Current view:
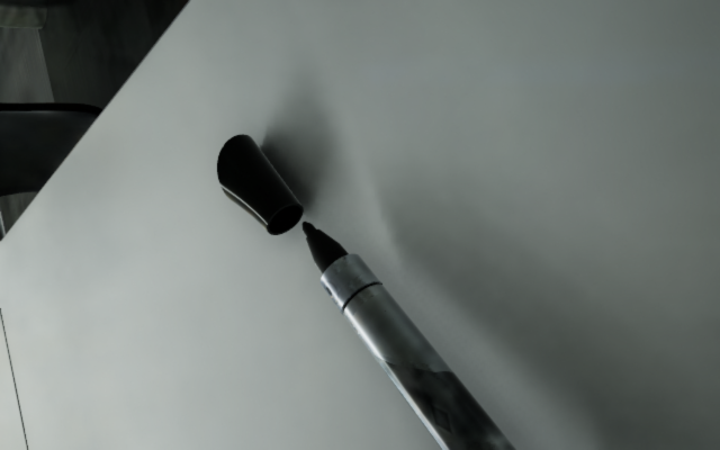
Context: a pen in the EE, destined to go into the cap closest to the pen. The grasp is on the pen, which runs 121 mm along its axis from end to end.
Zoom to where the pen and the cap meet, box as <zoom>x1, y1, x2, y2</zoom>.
<zoom>220, 120, 390, 290</zoom>
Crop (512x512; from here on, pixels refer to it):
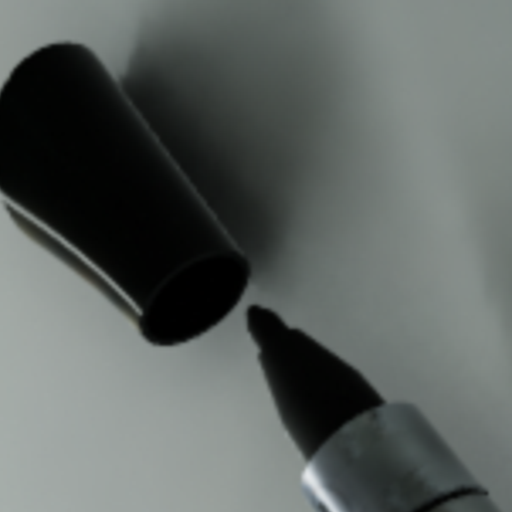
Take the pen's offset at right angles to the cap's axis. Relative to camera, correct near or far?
Far
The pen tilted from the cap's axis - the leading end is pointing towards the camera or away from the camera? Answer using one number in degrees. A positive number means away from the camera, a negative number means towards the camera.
4
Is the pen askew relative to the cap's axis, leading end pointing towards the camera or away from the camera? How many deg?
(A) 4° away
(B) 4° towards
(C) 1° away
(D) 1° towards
A
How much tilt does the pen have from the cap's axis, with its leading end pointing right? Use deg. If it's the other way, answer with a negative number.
1
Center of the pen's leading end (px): [250, 308]
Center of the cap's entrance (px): [195, 298]
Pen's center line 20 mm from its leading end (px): [344, 430]
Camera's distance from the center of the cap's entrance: 19.7 cm
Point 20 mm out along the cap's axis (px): [286, 413]
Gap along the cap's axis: 11 mm
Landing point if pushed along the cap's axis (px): [197, 242]
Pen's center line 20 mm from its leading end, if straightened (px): [351, 431]
